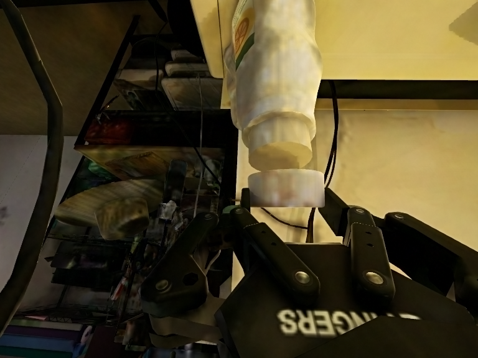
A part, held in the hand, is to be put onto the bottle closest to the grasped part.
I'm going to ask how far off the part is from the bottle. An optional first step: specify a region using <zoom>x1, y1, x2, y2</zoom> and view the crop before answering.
<zoom>210, 110, 330, 230</zoom>
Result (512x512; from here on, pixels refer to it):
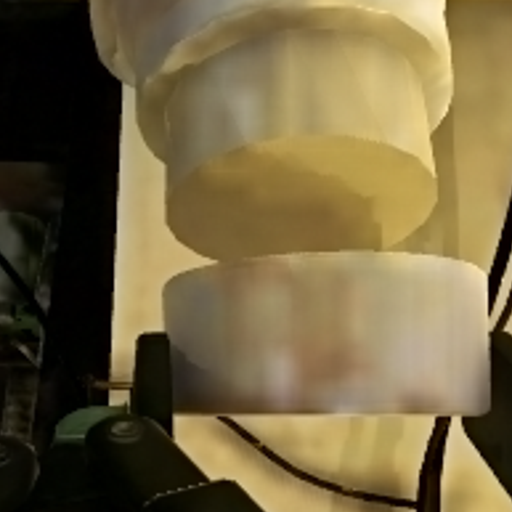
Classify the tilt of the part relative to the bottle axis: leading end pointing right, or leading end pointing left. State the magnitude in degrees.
3° right
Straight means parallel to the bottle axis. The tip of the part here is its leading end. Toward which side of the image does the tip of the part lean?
Right
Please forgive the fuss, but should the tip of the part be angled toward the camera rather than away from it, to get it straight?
No
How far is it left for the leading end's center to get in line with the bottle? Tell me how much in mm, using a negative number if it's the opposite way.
2.8
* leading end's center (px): (317, 280)
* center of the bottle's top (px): (297, 212)
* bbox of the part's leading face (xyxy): [163, 249, 484, 302]
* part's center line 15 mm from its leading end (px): (319, 356)
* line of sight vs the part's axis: 81°
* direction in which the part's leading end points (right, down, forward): [0.00, -0.99, 0.15]
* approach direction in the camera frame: [0.02, -0.91, 0.41]
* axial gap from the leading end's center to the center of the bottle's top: 16.0 mm
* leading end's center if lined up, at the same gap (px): (302, 282)
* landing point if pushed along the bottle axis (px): (311, 210)
